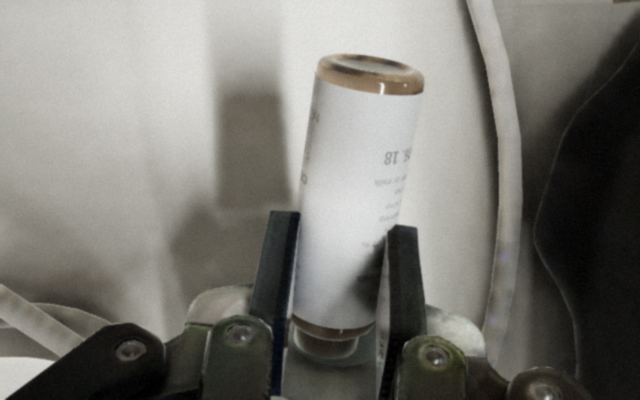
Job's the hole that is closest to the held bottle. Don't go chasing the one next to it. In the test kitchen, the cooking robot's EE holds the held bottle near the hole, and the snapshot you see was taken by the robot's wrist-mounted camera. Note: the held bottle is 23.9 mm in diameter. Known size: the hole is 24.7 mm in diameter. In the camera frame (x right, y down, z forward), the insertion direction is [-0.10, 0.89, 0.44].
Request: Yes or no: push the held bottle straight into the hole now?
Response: No. Tilt the held bottle's back end 2 deg left and 5 deg to the near side, pivoting on its leading end. Move the held bottle 2.5 mm right and 5.4 mm to the far side. Then guide it straight in.

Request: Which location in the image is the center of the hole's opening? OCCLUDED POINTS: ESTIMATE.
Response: (335, 335)

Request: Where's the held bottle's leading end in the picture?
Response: (325, 340)

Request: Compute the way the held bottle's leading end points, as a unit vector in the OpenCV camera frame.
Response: [-0.14, 0.92, 0.36]

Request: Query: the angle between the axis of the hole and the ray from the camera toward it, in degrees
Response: 53 deg

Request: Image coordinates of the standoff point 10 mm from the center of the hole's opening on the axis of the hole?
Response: (340, 303)

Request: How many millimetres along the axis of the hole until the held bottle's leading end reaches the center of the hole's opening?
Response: 1.9 mm

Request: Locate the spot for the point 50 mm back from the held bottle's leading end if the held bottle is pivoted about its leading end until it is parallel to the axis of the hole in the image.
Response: (348, 157)

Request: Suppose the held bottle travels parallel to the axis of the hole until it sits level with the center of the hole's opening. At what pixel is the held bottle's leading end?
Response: (324, 346)
